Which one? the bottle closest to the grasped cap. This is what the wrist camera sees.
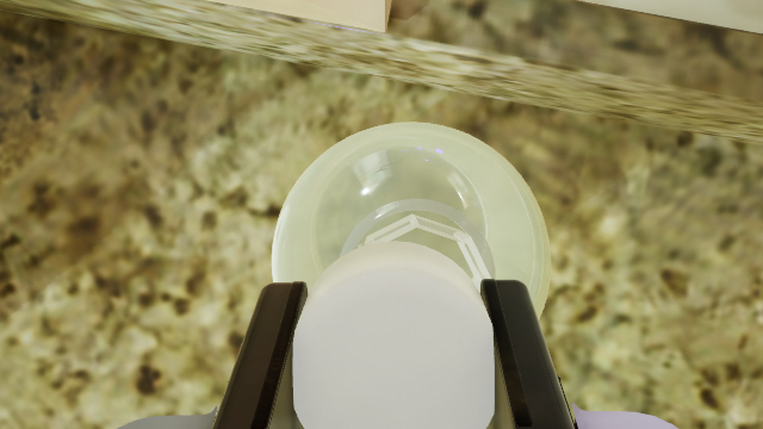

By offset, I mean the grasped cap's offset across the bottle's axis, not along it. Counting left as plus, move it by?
-4.1 mm
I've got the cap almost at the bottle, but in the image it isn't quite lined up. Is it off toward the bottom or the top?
bottom
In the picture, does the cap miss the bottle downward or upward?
It misses downward in the picture.
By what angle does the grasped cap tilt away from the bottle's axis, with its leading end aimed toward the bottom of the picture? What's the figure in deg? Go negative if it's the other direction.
-6
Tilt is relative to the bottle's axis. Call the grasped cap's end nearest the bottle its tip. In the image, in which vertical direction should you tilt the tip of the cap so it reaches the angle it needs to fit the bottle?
Down
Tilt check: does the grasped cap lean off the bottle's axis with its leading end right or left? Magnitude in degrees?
0 deg
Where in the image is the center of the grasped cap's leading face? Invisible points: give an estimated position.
(394, 333)
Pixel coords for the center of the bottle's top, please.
(420, 292)
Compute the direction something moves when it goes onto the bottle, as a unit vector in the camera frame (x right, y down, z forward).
[0.00, -0.04, 1.00]
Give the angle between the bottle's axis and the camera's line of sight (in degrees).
9 deg
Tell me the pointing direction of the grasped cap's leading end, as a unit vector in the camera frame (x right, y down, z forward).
[0.01, -0.14, 0.99]
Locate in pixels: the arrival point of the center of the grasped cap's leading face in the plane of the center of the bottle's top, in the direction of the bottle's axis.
(393, 328)
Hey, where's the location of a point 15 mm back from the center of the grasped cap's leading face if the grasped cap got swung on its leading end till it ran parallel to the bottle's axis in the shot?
(395, 356)
